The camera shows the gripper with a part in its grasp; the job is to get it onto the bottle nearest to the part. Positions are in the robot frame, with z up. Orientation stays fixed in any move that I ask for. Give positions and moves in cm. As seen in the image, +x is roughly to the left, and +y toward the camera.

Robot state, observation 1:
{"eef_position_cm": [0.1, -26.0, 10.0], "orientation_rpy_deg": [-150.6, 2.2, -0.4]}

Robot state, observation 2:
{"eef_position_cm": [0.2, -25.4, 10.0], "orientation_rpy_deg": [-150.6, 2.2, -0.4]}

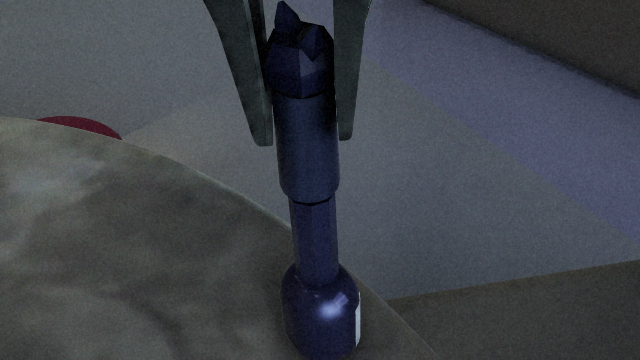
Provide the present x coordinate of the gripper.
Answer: 0.2
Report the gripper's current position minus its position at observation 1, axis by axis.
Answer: [0.1, 0.6, 0.0]
